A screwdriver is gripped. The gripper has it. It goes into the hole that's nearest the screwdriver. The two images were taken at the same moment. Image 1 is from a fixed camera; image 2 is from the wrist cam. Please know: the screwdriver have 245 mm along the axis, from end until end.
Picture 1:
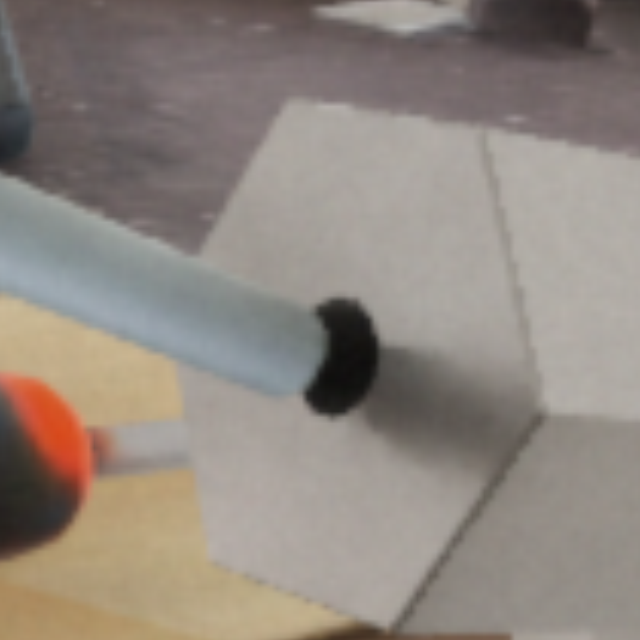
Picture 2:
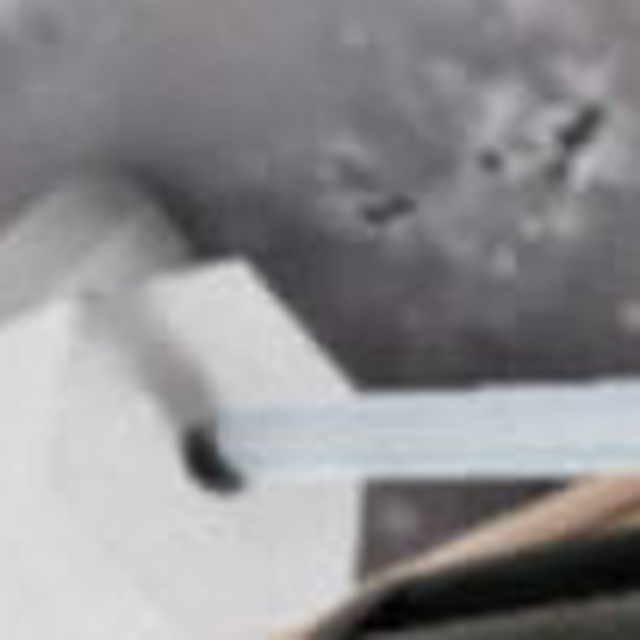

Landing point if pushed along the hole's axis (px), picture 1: [336, 361]
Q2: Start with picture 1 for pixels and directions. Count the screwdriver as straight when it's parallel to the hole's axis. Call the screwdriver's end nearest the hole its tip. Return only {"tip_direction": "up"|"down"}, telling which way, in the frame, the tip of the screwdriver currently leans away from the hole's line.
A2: {"tip_direction": "down"}
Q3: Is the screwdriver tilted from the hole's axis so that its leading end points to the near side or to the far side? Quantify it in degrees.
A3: 2° to the near side
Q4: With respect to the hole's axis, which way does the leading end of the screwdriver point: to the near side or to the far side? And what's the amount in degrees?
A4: 2° to the near side
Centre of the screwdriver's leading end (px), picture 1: [301, 357]
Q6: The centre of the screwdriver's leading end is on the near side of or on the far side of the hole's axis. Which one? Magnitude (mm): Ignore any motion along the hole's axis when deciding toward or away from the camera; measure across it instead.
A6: 0 mm
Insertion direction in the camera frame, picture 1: [0.73, 0.07, 0.68]
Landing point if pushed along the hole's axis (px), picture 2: [219, 448]
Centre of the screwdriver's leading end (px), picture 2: [241, 440]
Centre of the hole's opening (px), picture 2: [219, 451]
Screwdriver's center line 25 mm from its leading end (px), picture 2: [390, 433]
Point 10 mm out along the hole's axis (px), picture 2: [285, 426]
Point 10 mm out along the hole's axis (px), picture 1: [227, 346]
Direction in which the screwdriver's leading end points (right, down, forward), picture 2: [-0.68, 0.07, 0.73]
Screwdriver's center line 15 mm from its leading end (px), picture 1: [137, 288]
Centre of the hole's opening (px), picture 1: [335, 356]
